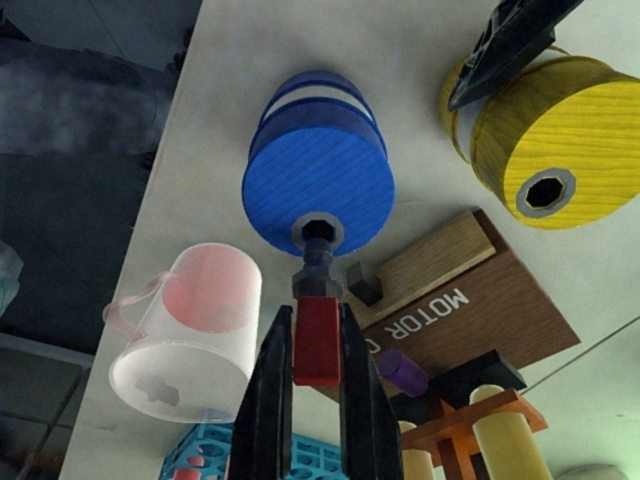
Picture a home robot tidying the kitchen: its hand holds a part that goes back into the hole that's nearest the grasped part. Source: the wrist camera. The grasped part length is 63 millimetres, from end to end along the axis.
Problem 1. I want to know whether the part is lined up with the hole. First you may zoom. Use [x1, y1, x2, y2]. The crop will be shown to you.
[240, 180, 390, 330]
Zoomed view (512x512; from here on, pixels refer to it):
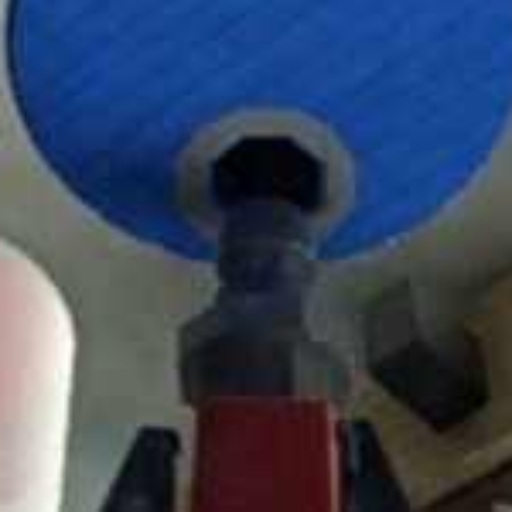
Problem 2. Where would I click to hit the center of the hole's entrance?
[265, 185]
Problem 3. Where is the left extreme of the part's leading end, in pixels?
[224, 222]
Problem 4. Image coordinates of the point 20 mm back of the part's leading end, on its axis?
[265, 354]
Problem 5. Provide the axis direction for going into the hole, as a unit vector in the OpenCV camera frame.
[-0.01, -0.59, 0.81]
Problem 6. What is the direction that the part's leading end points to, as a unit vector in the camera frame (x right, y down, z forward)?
[0.00, -0.72, 0.69]
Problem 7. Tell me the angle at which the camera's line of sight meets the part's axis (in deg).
47.0
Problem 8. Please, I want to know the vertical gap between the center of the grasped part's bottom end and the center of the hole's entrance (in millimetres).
3
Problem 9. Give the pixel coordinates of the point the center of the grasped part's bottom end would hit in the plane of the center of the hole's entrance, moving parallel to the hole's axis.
[266, 209]
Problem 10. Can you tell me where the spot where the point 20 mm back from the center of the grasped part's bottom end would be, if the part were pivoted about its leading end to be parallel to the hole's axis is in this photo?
[267, 332]
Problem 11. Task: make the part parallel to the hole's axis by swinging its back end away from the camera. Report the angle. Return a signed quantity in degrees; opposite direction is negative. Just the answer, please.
-10.1
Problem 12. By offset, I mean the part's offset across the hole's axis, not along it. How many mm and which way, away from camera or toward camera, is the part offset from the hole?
4 mm away from the camera.
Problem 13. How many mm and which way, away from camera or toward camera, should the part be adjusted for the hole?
4 mm toward the camera.
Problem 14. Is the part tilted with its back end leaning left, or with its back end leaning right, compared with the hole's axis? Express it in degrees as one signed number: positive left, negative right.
0.7
